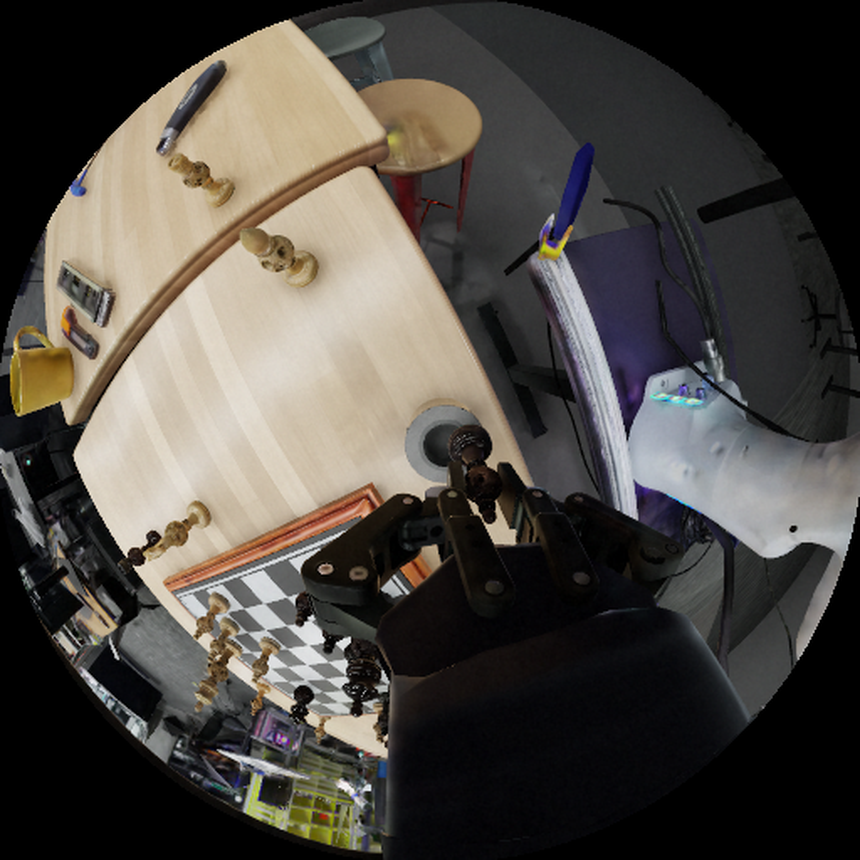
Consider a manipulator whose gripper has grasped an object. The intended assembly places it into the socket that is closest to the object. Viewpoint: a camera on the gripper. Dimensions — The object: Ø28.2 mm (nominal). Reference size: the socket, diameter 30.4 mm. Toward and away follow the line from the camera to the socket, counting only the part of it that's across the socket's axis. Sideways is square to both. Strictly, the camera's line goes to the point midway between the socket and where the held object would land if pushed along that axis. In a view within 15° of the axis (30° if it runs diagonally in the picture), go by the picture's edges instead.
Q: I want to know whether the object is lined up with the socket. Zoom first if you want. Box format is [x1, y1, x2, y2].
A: [340, 390, 540, 590]
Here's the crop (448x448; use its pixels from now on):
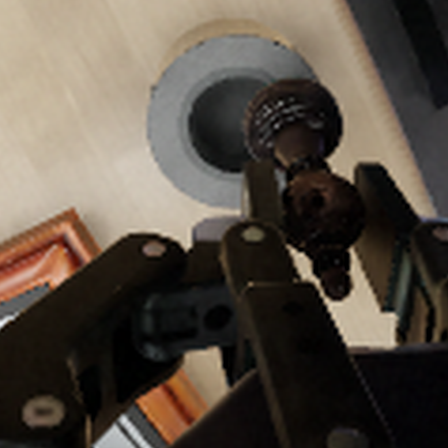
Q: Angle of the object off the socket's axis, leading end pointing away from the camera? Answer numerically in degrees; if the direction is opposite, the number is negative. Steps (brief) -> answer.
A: Leading end at (290, 117)
50 mm back along its center line: (323, 234)
If it were straight, that would be at (324, 181)
The difference has a component of 53.5 px away from the camera
At about 3.93 px/mm, that's 53.5 / 3.93 = 13.6 mm
Its tail end leans asin(13.6 / 50) = 16° that way, so its leading end points toward the camera
Answer: -16
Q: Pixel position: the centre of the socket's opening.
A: (238, 125)
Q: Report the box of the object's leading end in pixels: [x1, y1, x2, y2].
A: [242, 75, 337, 156]
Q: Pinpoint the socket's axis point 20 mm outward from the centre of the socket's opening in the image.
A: (244, 147)
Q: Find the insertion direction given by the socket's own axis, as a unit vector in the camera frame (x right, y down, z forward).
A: [-0.02, -0.25, 0.97]
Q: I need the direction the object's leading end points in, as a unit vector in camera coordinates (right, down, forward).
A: [-0.05, -0.51, 0.86]
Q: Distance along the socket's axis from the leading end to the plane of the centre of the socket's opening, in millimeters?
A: Hard to tell from this far: about 0 to 12 mm. A closer look would settle it.
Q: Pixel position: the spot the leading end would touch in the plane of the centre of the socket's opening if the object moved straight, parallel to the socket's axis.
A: (287, 111)
